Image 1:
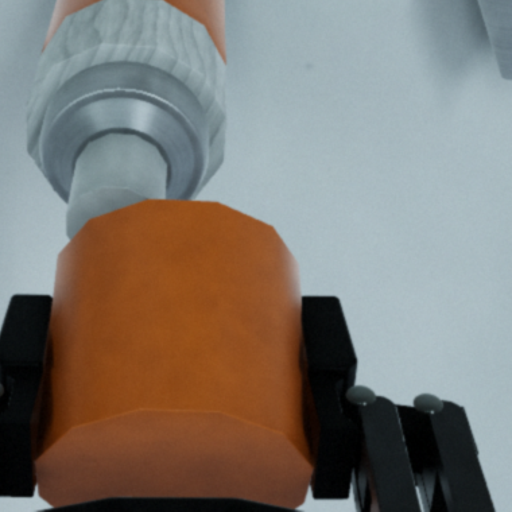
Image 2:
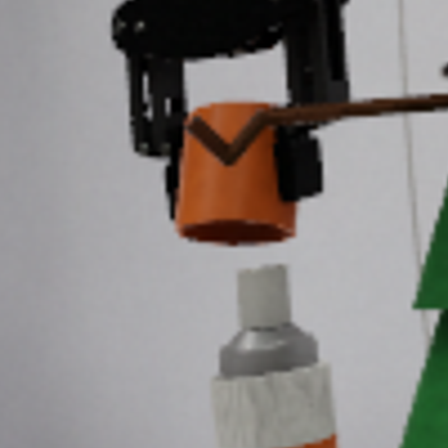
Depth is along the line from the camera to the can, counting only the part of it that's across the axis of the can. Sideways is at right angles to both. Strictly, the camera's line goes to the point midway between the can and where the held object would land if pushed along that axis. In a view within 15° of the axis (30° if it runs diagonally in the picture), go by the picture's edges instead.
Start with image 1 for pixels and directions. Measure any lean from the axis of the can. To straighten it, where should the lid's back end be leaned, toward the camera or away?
It should be leaned toward the camera.
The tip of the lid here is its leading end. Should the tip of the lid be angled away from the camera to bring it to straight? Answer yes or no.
yes
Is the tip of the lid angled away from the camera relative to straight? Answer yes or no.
no
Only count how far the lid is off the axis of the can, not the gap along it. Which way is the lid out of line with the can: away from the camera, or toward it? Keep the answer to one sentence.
It is out of line away from the camera.
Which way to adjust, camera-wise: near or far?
Near.
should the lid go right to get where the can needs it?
no
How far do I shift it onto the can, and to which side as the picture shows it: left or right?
12.2 mm to the left
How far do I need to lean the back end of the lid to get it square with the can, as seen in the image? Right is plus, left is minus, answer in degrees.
-2°
